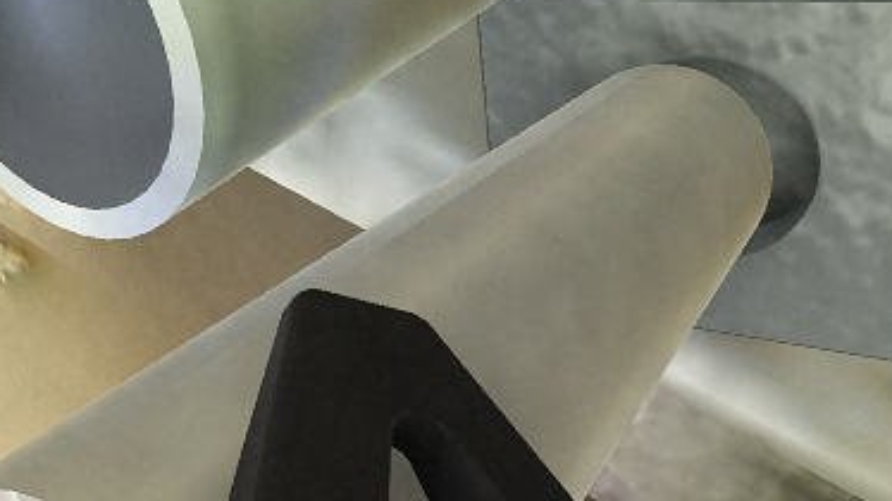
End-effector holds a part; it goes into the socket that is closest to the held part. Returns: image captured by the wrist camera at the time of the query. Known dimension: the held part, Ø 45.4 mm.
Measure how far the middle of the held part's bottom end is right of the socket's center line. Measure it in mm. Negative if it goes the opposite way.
-7

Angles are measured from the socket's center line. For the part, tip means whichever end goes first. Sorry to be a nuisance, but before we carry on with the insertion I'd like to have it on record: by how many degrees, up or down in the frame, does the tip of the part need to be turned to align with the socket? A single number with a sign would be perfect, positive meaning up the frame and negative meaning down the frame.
+8°

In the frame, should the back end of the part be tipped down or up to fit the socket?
down
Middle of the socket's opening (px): (703, 162)
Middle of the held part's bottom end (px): (659, 173)
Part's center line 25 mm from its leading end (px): (623, 209)
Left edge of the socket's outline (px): (599, 138)
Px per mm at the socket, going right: 4.8
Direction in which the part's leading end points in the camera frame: [0.49, -0.39, 0.78]
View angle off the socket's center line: 27 deg
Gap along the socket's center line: 7 mm
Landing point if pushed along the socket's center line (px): (668, 161)
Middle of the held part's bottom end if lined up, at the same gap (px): (694, 174)
